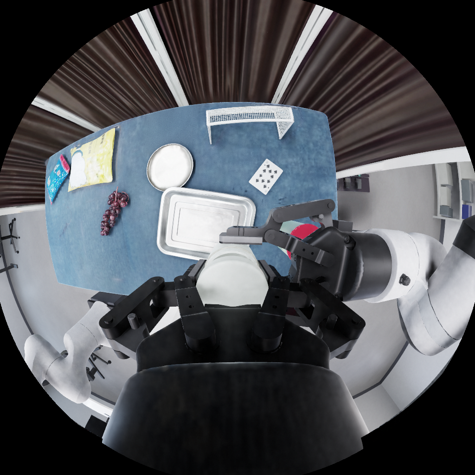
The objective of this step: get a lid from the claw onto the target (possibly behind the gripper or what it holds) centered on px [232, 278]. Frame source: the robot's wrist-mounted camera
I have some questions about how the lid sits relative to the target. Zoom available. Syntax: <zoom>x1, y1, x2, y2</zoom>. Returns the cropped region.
<zoom>170, 230, 290, 350</zoom>
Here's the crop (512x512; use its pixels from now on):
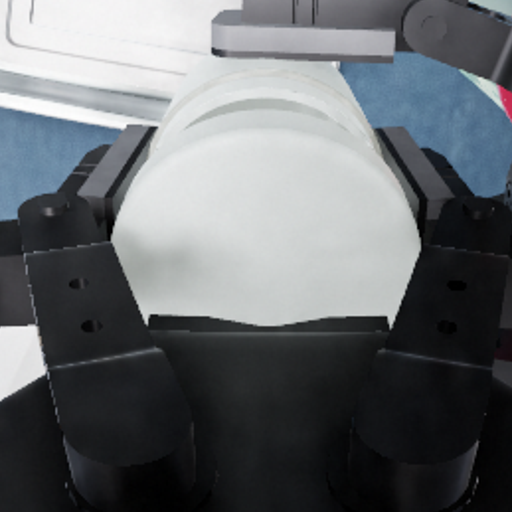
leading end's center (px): [265, 247]
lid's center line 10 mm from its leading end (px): [265, 276]
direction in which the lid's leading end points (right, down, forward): [-0.03, -0.22, 0.97]
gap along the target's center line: 5.4 mm
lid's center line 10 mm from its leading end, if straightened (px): [265, 274]
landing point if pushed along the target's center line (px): [265, 233]
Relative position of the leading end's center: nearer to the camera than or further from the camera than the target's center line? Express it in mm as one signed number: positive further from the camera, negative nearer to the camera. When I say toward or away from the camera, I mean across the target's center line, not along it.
5.7
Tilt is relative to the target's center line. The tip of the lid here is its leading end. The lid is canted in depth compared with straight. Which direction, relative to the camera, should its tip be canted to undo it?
Away from the camera
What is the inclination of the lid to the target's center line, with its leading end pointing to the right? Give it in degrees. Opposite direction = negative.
0
